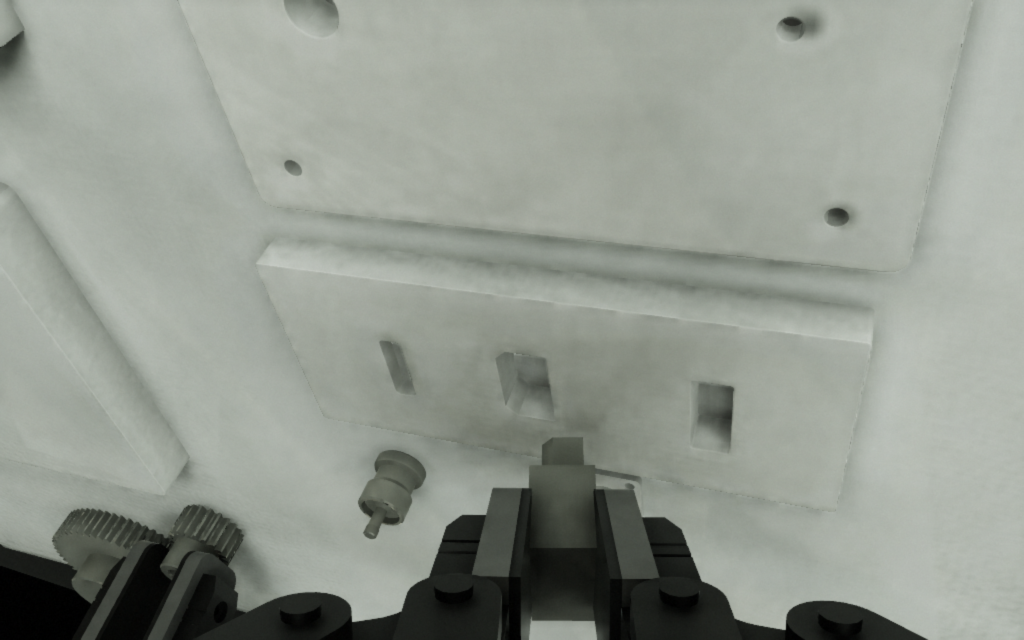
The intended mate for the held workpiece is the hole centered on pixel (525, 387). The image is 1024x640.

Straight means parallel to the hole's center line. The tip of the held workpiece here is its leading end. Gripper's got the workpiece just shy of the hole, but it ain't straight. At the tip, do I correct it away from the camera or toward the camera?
Toward

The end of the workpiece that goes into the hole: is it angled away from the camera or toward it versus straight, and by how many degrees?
Away from the camera, 12°

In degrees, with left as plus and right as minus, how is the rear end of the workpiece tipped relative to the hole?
-13°

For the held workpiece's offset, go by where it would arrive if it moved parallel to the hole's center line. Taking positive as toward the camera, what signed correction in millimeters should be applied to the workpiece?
+2.2 mm

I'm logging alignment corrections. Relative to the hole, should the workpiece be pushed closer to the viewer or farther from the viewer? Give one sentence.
It should be pushed closer to the viewer.

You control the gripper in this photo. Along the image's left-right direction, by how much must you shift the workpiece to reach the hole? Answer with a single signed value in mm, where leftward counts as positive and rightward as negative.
+12.4 mm

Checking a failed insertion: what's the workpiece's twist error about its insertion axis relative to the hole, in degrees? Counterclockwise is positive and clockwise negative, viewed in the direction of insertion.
-3°

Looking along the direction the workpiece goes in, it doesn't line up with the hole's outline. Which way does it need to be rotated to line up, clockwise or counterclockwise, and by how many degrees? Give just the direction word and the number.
counterclockwise 3

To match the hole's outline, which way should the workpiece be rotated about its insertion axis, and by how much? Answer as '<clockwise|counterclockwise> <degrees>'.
counterclockwise 3
